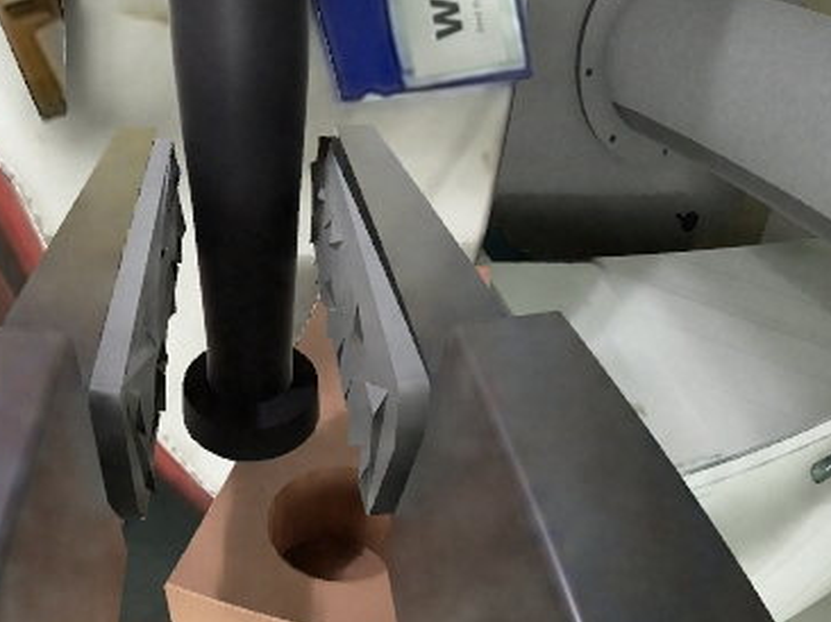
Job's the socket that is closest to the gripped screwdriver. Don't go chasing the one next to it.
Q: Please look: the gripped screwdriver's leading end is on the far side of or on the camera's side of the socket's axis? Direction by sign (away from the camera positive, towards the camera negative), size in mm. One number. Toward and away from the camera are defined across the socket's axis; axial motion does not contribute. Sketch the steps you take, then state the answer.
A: Leading end at (251, 420), socket at (342, 520)
Gap along the axis ≈ 21.0 mm
Pushed straight in, it lands at (250, 504)
Its miss has a component of 10.7 px away from the camera
Scale that way ≈ 4.81 px/mm
Offset = 10.7 / 4.81 = 2.2 mm
Answer: 2.2
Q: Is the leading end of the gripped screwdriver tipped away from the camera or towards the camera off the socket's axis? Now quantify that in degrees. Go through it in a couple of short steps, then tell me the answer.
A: Leading end at (251, 420)
50 mm back along its center line: (240, 73)
If it were straight, that would be at (249, 70)
The difference has a component of 3.1 px towards the camera
At about 2.64 px/mm, that's 3.1 / 2.64 = 1.2 mm
Its rear end leans asin(1.2 / 50) = 1° that way, so its leading end points away from the camera
Answer: Away, 1°
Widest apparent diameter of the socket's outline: 150 px
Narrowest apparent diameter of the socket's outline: 115 px
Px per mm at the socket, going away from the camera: 4.9
